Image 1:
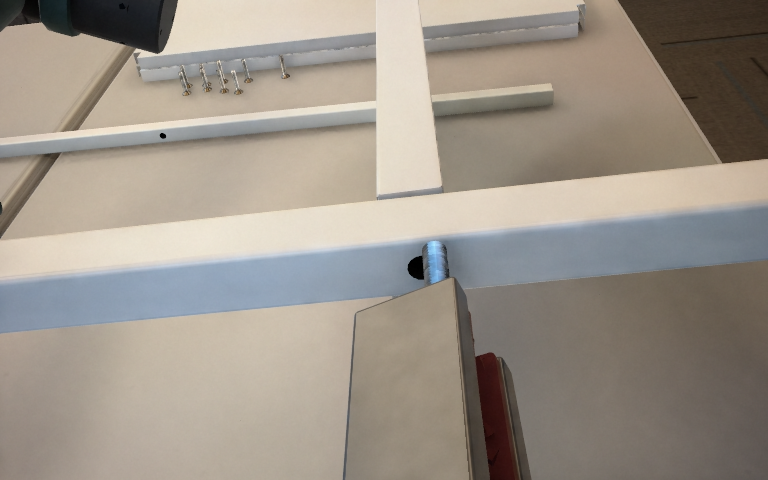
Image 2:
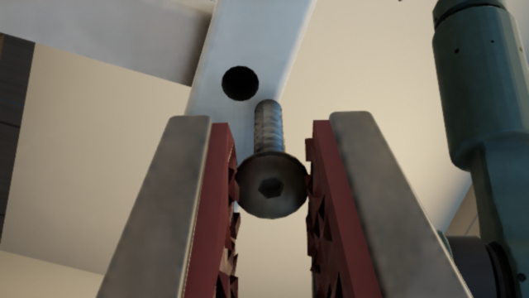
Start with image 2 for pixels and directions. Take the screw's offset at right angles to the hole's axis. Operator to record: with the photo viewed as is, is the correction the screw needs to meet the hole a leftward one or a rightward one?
Leftward
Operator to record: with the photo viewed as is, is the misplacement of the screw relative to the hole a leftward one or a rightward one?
Rightward
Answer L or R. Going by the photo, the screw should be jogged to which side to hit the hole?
L
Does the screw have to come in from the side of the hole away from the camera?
Yes
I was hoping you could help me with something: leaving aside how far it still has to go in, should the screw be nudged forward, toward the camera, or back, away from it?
forward
